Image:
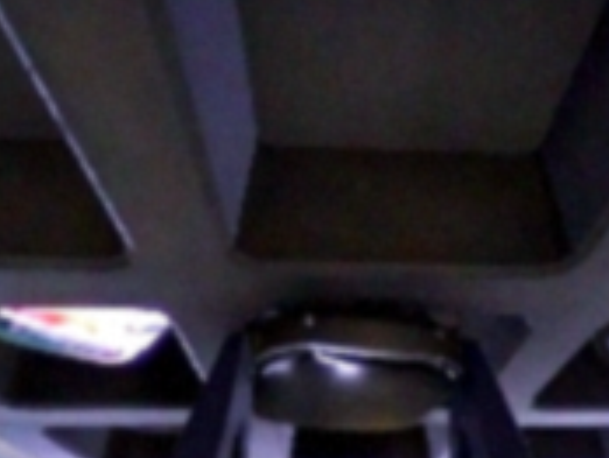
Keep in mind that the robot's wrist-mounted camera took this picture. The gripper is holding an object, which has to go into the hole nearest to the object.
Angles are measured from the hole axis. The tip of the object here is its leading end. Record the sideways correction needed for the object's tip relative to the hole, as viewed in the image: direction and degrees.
Left, 2°
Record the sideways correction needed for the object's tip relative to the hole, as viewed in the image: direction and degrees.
Left, 2°
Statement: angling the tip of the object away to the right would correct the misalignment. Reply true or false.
false
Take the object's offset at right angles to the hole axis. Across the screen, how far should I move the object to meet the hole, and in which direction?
7.6 mm to the right
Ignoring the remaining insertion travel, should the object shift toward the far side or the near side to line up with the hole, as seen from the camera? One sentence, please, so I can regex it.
It should shift toward the far side.
